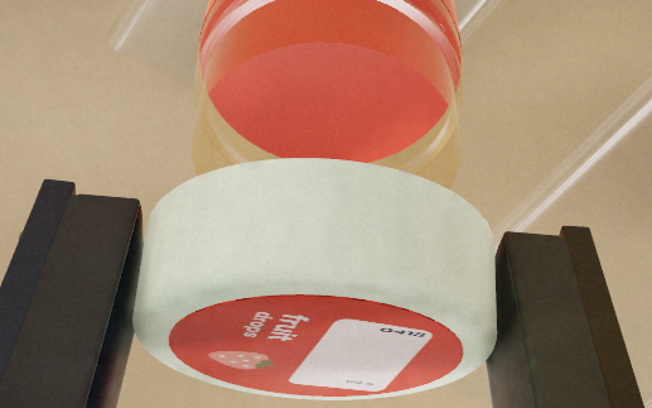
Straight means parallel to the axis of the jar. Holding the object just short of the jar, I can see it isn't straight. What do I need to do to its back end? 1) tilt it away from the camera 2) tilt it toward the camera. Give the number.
2
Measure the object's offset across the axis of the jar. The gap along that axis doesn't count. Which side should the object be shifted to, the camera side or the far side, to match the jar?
The camera side, 2 mm.
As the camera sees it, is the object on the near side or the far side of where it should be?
the far side
